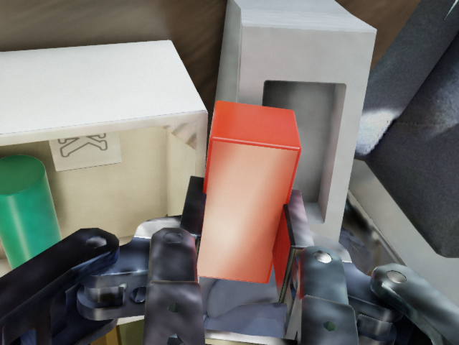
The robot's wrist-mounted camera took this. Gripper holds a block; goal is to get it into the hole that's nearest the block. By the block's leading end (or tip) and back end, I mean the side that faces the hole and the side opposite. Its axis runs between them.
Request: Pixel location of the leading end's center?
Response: (243, 172)
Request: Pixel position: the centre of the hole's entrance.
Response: (296, 157)
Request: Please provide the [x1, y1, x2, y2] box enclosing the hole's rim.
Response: [252, 79, 347, 224]
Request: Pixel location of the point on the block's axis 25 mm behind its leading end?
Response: (243, 210)
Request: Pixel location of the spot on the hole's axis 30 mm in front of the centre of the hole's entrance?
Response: (306, 193)
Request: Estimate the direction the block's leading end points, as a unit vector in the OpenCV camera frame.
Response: [0.02, -0.53, 0.85]
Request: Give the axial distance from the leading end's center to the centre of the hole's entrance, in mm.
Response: 3.2 mm
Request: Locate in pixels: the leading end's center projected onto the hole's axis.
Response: (297, 160)
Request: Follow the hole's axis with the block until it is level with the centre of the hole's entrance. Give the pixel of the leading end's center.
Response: (243, 169)
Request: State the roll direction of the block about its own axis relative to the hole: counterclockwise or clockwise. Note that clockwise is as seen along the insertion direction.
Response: Clockwise
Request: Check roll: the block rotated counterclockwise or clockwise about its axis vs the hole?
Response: Clockwise
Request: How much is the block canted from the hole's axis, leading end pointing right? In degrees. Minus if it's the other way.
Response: +1.3
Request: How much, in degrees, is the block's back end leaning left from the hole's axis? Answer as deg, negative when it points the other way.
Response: +1.3
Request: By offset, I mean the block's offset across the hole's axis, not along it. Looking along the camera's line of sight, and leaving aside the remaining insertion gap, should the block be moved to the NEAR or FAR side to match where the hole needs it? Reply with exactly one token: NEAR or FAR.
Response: NEAR
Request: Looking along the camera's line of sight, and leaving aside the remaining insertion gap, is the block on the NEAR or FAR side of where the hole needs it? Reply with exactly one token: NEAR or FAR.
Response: FAR
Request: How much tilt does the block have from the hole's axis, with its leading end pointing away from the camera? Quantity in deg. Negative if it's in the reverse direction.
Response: -5.6
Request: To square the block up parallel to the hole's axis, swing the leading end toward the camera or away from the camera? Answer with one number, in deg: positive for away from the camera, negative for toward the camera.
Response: +5.6
